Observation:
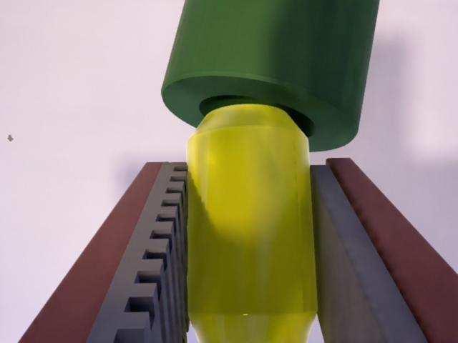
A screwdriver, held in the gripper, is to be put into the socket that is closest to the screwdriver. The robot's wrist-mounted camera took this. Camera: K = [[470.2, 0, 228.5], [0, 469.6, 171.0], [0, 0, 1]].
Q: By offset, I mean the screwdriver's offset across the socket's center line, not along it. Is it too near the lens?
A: Yes

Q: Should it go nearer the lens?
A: No

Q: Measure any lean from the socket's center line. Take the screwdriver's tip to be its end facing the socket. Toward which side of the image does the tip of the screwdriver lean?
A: Left

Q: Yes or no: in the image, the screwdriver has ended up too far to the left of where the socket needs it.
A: Yes

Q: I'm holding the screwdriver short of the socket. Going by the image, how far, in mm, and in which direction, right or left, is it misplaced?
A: 1.9 mm, left
